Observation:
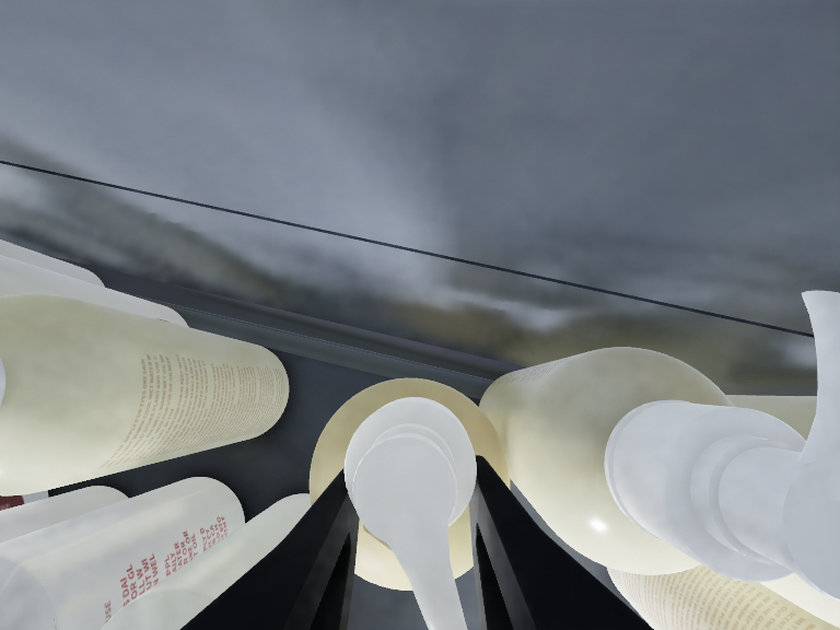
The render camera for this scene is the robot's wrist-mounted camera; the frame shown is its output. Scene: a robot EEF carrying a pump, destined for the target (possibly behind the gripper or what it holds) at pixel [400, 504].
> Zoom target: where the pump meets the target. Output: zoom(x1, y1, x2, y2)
zoom(300, 280, 620, 600)
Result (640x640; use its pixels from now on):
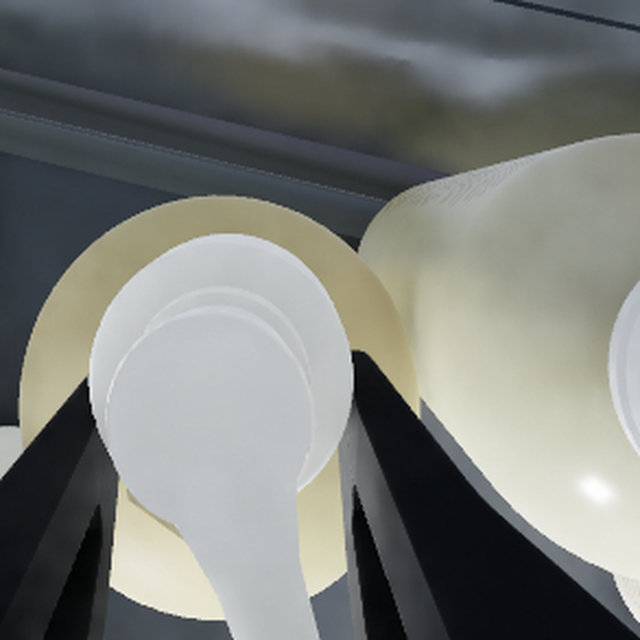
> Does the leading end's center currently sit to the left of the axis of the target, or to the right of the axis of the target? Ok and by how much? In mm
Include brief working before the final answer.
Leading end at (228, 348), target at (200, 448)
Gap along the axis ≈ 10.4 mm
Pushed straight on, it lands at (232, 338)
Its miss has a component of 31.8 px right
Scale that way ≈ 7.11 px/mm
Offset = 31.8 / 7.11 = 4.5 mm
Final answer: 4.5 mm right
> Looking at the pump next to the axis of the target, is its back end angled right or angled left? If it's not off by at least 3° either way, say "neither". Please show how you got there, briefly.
Leading end at (228, 348)
30 mm back along its center line: (214, 397)
If it were straight, that would be at (210, 392)
The difference has a component of 5.0 px right
At about 10.34 px/mm, that's 5.0 / 10.34 = 0.5 mm
Its back end leans asin(0.5 / 30) = 1° that way, so its leading end points left
Final answer: neither
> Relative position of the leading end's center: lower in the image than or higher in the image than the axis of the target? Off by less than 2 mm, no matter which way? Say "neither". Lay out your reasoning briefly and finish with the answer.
Leading end at (228, 348), target at (200, 448)
Gap along the axis ≈ 10.4 mm
Pushed straight on, it lands at (232, 338)
Its miss has a component of 110.5 px toward the top of the picture
Scale that way ≈ 7.47 px/mm
Offset = 110.5 / 7.47 = 14.8 mm
Final answer: higher
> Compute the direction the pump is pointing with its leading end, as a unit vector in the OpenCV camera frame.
[0.03, 0.16, 0.99]
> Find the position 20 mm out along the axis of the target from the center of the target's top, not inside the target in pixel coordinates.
(184, 491)
